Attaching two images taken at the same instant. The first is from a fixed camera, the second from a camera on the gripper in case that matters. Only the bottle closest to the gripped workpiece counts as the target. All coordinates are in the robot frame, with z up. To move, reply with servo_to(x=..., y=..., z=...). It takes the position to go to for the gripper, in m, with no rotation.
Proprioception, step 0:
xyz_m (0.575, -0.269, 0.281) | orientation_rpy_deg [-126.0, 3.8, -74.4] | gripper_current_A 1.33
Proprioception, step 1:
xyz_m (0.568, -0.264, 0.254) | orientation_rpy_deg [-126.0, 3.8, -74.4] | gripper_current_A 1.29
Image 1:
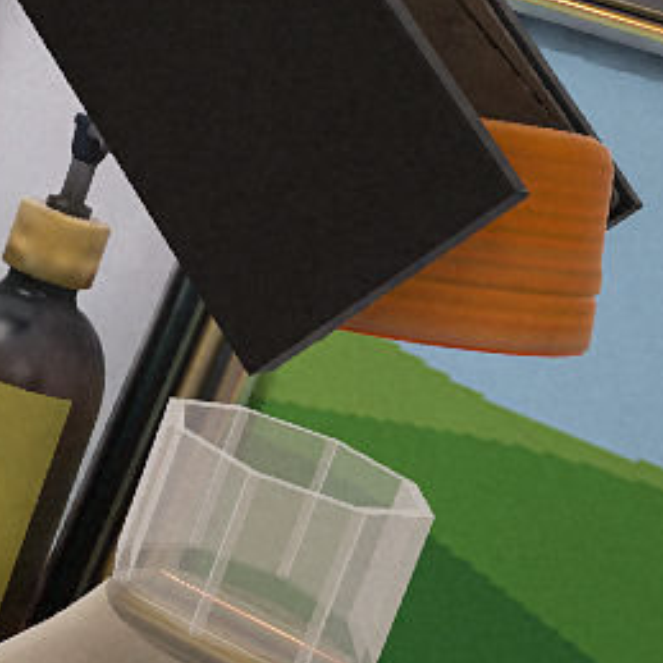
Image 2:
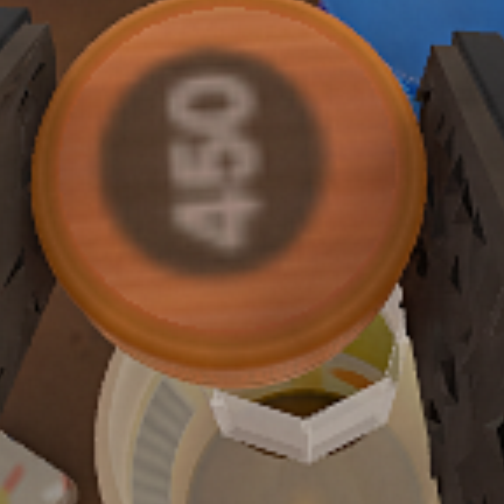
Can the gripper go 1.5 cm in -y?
servo_to(x=0.568, y=-0.279, z=0.254)

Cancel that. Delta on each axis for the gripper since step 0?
(-0.007, 0.005, -0.027)

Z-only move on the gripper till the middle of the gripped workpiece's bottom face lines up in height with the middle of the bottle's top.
servo_to(x=0.568, y=-0.264, z=0.240)
